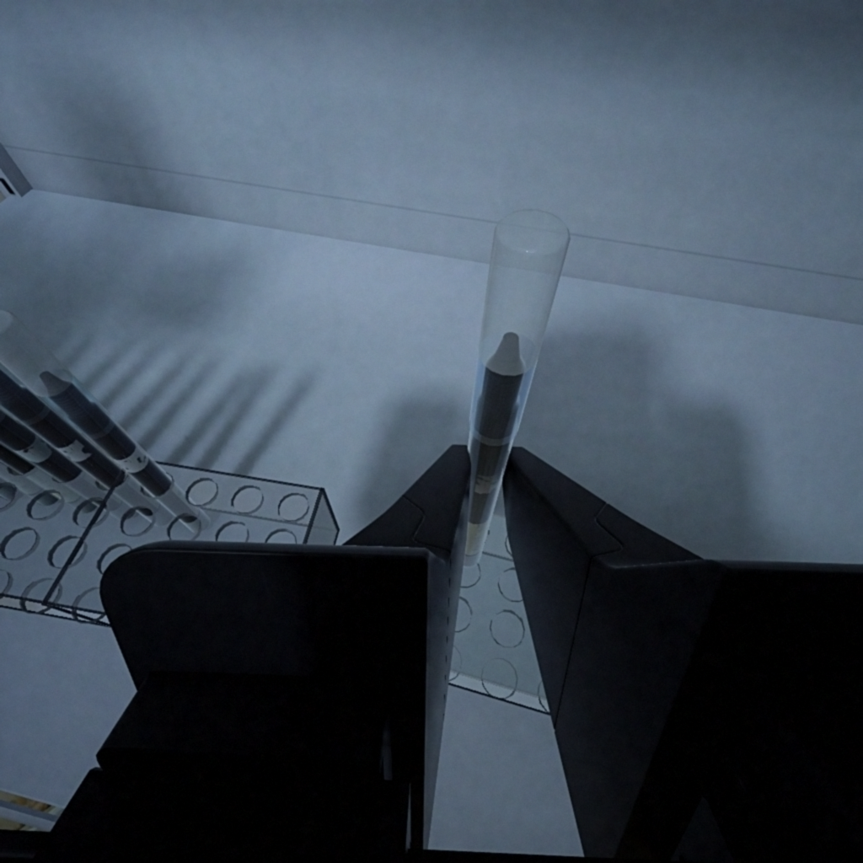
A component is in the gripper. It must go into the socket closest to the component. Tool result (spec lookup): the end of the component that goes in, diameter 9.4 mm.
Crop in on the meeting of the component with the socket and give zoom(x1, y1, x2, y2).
zoom(420, 500, 530, 610)
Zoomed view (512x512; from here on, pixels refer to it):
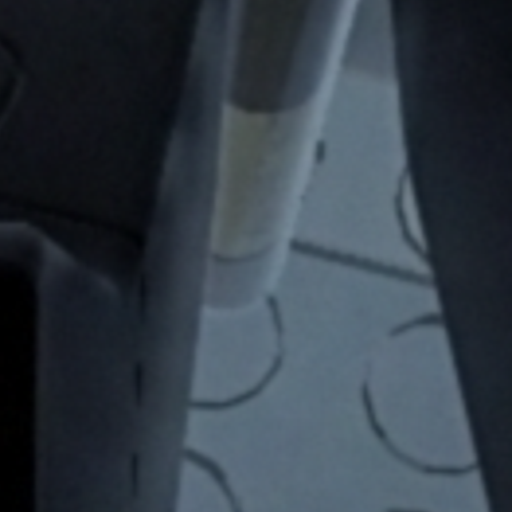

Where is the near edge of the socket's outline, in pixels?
(188, 400)

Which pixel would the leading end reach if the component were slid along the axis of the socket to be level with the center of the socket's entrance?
(219, 268)

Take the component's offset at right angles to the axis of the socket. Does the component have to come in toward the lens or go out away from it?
in

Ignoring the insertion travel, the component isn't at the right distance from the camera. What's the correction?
Bring it closer to the camera.

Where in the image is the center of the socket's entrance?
(208, 328)

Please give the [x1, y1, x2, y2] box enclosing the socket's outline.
[135, 255, 280, 402]

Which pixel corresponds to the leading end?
(222, 258)

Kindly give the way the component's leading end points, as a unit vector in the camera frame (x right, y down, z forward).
[0.00, 0.55, 0.84]

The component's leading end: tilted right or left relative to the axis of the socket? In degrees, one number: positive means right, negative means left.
+1
